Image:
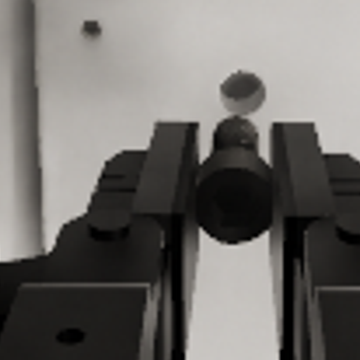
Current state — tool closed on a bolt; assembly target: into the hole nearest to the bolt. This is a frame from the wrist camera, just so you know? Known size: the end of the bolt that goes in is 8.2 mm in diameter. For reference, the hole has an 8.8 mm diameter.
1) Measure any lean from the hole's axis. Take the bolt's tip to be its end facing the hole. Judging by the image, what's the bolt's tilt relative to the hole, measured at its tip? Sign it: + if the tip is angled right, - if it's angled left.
4.9°
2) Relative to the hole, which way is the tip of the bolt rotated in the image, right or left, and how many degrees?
Right, 4.9 degrees
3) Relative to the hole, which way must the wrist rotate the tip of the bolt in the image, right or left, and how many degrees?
Left, 4.9 degrees
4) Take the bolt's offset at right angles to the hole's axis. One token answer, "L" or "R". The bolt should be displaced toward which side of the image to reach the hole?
R
